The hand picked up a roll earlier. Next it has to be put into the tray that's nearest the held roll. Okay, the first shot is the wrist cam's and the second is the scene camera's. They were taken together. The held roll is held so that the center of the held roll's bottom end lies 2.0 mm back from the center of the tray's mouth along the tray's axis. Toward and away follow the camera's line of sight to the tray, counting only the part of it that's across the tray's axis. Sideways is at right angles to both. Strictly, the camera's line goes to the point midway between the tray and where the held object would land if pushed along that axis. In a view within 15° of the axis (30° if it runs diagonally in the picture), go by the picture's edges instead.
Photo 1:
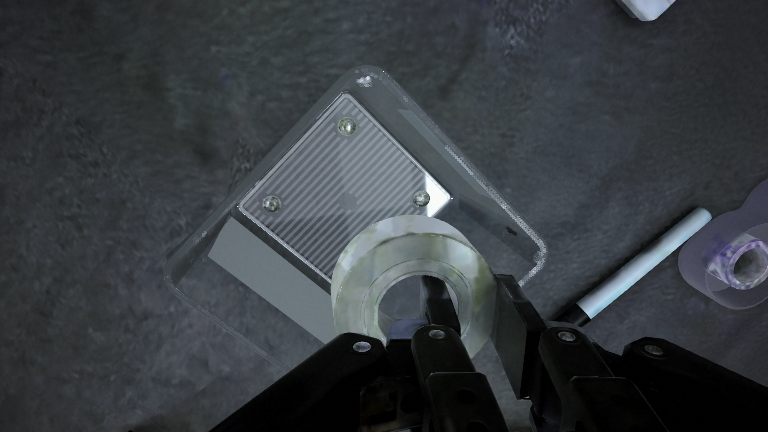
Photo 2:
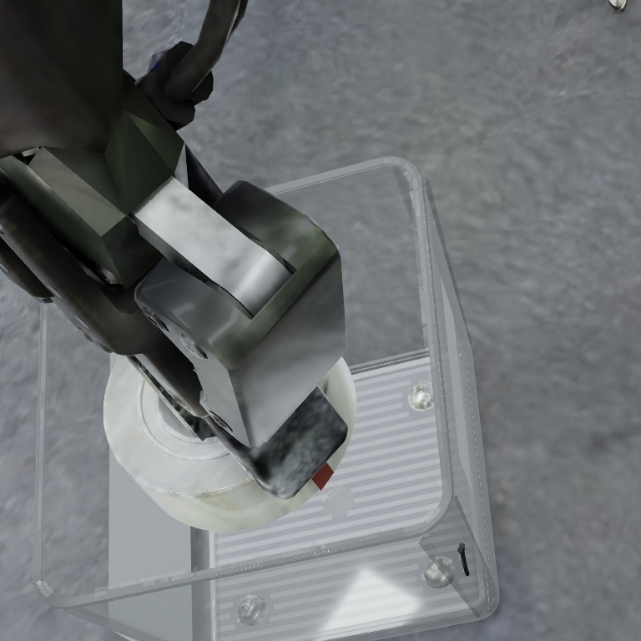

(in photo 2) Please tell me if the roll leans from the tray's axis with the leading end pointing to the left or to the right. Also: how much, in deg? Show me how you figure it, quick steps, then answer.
Leading end at [246, 425]
10 mm back along its center line: [230, 405]
If it were straight, that would be at [229, 405]
The difference has a component of 1.0 px to the right
At about 4.51 px/mm, that's 1.0 / 4.51 = 0.2 mm
Its back end leans asin(0.2 / 10) = 1° that way, so its leading end points to the left
=> 1 deg left
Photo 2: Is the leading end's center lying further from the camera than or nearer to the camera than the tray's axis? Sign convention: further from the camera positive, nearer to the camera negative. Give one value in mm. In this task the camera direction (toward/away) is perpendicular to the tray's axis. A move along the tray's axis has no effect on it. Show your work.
Photo 2: leading end at [246, 425], tray at [229, 374]
Photo 1: leading end at [407, 286], tray at [366, 265]
Let g be the gap along the axis, d the offset away from photo 2's camera, and s the offset to the right in photo 2
s ≈ -4.6 mm
In photo 2 it looks -11.4 mm out along the axis: 0.6 g + 0.8 d + 0.01 s = -11.4
In photo 1 it looks 11.0 mm out along the axis: 0.44 g - 0.41 d - 0.8 s = 11.0
Solving: g = 2.0 mm, d = -15.7 mm
=> -15.7
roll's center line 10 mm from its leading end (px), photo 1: [413, 299]
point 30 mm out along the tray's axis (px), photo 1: [378, 308]
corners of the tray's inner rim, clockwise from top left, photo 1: [364, 62], [548, 254], [367, 423], [160, 277]
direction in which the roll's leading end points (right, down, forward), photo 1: [-0.15, -0.31, 0.94]
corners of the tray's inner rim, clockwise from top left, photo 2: [49, 253], [407, 157], [443, 518], [40, 603]
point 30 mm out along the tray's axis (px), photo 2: [176, 311]
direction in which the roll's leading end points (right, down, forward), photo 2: [0.34, 0.50, 0.79]
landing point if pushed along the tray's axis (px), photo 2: [250, 429]
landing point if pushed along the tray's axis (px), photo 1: [406, 283]
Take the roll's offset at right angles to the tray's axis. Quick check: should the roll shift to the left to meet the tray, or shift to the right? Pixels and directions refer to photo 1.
It should shift to the left.
